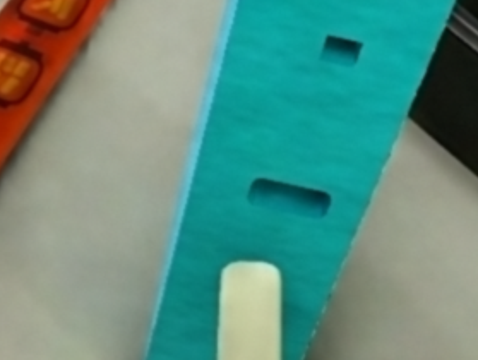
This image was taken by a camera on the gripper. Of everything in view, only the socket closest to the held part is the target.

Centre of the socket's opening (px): (289, 198)
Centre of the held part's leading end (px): (251, 265)
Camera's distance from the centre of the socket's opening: 20.0 cm
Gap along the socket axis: 12.9 mm
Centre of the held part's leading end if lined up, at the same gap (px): (281, 265)
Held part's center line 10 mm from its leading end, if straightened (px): (243, 321)
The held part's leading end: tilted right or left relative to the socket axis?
Left
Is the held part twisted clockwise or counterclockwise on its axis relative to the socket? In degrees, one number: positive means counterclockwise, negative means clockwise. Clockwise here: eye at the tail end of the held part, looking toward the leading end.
9.7
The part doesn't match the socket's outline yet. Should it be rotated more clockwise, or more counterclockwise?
It should be rotated more clockwise.
